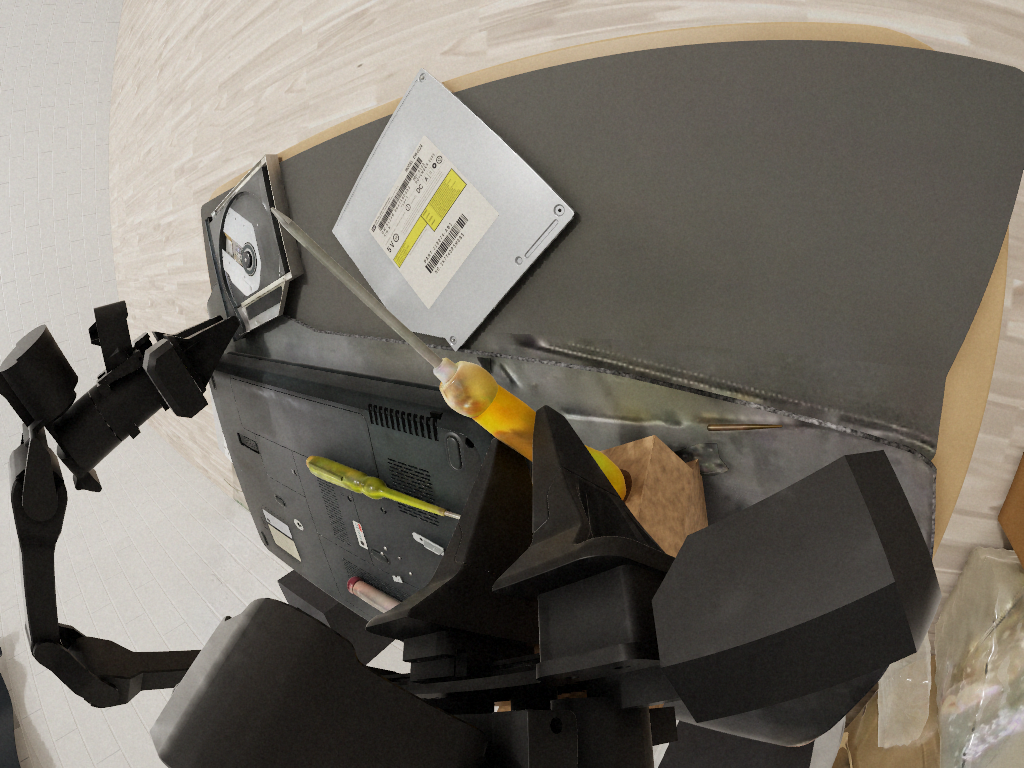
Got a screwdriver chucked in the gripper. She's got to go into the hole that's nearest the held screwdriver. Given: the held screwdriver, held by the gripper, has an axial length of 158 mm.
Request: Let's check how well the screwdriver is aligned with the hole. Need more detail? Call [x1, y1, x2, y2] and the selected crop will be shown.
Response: [410, 360, 690, 640]
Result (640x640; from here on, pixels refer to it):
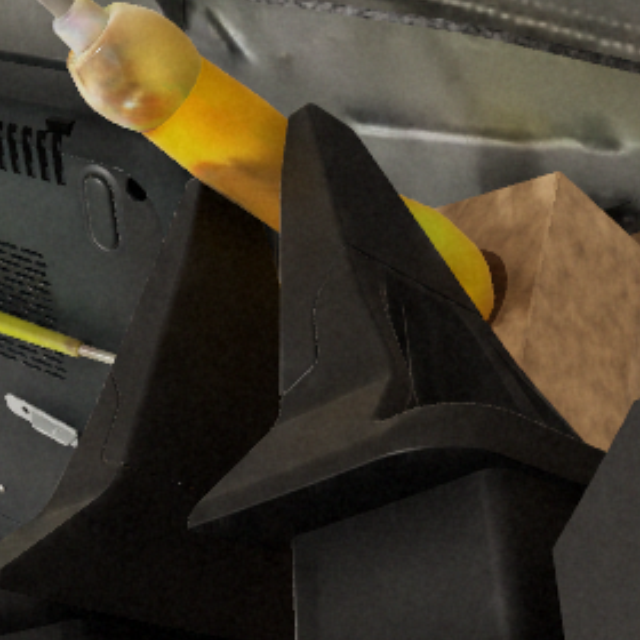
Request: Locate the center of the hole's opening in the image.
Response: (455, 303)
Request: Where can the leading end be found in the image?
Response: (467, 313)
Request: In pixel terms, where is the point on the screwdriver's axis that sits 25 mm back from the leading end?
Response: (370, 238)
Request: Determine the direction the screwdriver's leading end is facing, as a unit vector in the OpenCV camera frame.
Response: [0.73, 0.59, 0.35]
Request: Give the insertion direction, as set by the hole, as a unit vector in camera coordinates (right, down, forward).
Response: [0.73, 0.58, 0.35]
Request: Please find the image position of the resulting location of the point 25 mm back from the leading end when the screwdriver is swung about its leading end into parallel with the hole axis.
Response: (369, 240)
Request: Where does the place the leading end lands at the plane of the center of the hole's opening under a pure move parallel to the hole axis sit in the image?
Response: (474, 318)
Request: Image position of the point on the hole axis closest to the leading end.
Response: (448, 298)
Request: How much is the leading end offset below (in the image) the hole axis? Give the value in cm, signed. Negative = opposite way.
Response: 0.00
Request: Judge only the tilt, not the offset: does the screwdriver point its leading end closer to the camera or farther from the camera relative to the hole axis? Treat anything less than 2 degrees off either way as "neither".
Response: neither
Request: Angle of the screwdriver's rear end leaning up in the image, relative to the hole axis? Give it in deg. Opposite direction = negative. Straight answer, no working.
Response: 0.8
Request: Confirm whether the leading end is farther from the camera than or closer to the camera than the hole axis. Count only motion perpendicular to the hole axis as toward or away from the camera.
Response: closer
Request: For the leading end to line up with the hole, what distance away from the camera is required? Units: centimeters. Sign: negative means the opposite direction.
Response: 0.68
